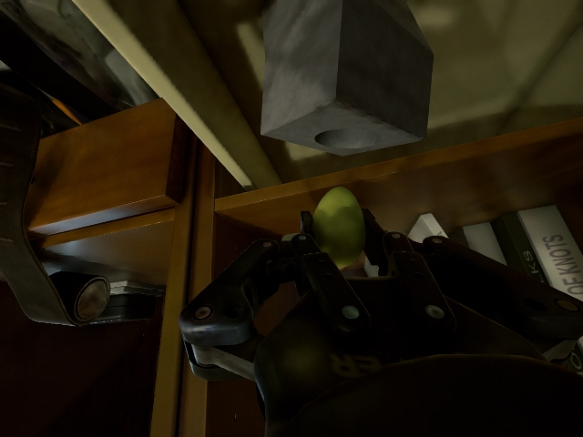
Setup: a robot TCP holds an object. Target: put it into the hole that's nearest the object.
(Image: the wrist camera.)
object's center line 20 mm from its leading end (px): (338, 216)
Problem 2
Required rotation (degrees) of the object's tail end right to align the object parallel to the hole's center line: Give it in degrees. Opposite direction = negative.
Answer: -0.5
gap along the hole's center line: 0.026 m
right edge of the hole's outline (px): (381, 140)
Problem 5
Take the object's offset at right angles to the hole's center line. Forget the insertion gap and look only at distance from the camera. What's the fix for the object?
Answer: Move it toward the camera.
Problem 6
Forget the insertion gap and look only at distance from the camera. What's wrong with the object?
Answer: Too far from the camera.
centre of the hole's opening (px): (347, 139)
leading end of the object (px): (340, 186)
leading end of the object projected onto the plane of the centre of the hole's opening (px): (343, 146)
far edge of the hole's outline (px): (346, 148)
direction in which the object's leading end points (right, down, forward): [0.06, -1.00, -0.04]
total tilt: 0.5°
